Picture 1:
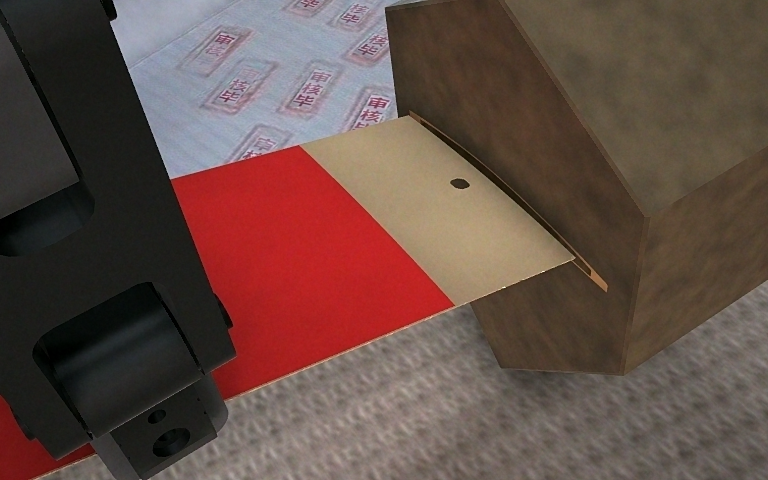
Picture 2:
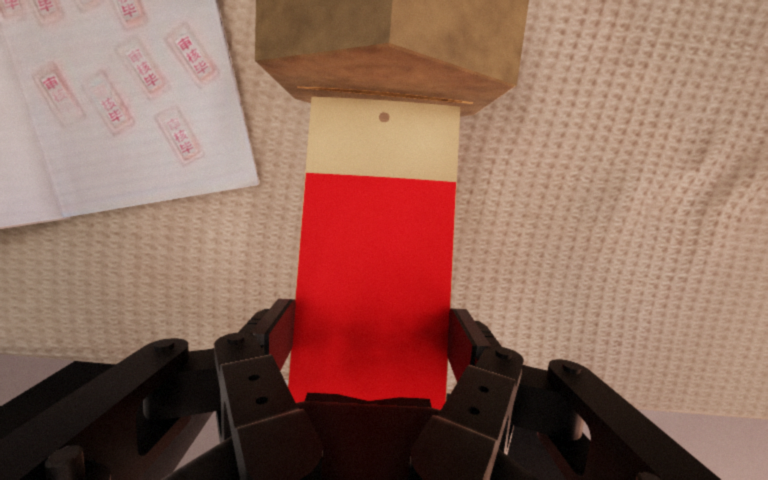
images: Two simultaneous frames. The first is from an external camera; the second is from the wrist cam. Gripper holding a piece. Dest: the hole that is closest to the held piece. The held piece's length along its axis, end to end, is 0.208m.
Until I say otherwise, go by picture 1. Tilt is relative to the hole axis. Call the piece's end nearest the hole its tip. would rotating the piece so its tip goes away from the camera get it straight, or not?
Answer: no
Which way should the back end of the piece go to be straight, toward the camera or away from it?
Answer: Away from the camera, by 11.4°.
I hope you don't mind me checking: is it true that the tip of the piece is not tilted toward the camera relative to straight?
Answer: Yes
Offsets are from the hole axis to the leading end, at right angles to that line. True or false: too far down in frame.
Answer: False
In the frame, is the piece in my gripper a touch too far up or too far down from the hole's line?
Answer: up
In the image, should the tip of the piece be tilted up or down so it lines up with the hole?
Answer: up
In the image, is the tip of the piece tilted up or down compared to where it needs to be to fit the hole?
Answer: down
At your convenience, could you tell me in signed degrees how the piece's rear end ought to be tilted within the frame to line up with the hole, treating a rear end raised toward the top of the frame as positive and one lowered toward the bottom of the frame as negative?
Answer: -8.3°
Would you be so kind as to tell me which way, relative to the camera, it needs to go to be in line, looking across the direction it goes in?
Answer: Away from the camera
